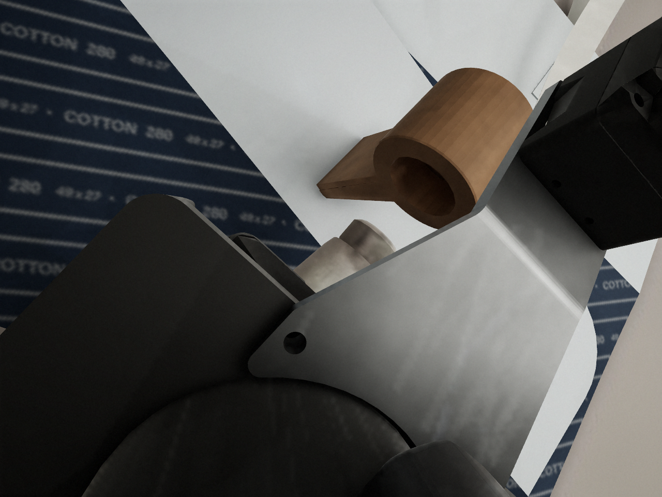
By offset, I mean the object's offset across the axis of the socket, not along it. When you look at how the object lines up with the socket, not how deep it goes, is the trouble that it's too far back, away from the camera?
Yes
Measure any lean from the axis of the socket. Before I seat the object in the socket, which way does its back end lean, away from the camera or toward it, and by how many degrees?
Away from the camera, by 9.7 degrees.
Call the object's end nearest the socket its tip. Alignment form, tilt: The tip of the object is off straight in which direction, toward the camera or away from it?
The tip is off straight by 9.7° toward the camera.
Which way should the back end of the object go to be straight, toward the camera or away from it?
Toward the camera, by 9.7°.
